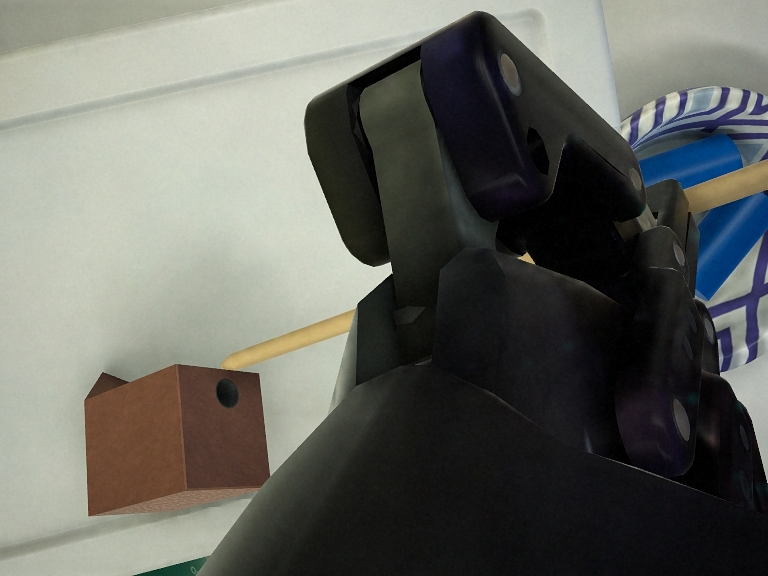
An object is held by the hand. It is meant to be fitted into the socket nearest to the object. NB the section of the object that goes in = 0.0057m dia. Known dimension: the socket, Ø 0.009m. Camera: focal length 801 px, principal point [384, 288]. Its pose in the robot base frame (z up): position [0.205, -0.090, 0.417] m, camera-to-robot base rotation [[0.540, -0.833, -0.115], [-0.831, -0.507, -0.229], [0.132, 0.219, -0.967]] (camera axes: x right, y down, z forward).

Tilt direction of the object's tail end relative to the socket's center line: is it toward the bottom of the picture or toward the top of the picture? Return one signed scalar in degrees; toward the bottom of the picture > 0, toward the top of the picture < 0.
1
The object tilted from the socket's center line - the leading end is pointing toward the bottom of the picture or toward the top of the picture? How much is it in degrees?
1° up
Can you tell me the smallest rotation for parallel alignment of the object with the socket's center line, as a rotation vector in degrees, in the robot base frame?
[-2, -2, 2]
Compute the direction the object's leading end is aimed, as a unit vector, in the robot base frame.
[-0.75, 0.41, -0.52]
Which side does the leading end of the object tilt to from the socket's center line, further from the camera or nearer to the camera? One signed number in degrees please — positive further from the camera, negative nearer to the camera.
-3
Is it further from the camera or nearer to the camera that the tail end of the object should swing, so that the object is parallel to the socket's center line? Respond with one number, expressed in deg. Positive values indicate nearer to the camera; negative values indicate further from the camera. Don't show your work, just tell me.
3
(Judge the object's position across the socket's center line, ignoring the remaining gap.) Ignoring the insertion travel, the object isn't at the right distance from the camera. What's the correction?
Move it farther from the camera.
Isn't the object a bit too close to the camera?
Yes
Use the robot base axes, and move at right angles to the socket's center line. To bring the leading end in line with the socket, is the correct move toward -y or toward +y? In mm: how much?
8.6 mm -y
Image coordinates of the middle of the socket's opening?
[227, 393]
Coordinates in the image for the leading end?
[222, 365]
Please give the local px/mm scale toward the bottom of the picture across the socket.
3.1
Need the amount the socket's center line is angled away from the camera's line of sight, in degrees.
45
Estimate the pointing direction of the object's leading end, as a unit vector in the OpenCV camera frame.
[-0.82, 0.30, 0.50]
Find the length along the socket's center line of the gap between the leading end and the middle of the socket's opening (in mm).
5.8
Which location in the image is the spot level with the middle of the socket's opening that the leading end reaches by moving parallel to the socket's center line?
[210, 370]
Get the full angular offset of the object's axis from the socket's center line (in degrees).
3
